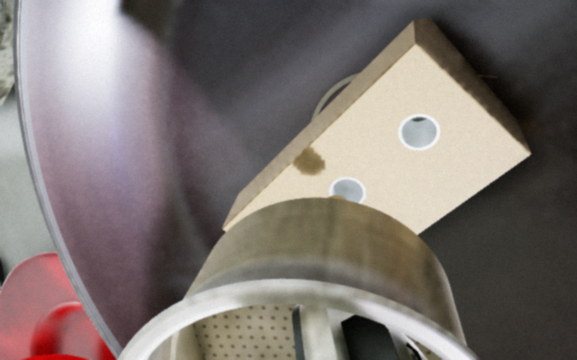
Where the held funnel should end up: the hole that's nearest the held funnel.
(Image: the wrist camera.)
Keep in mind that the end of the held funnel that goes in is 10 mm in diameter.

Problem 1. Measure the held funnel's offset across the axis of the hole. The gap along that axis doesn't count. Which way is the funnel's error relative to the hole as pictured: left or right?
Left
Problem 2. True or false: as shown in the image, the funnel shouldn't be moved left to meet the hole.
True
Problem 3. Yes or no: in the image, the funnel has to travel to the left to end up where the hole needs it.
No
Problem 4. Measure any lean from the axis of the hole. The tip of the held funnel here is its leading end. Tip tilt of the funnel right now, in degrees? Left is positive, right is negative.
+2°
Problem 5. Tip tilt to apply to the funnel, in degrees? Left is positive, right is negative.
-2°
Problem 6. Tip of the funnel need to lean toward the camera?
Yes
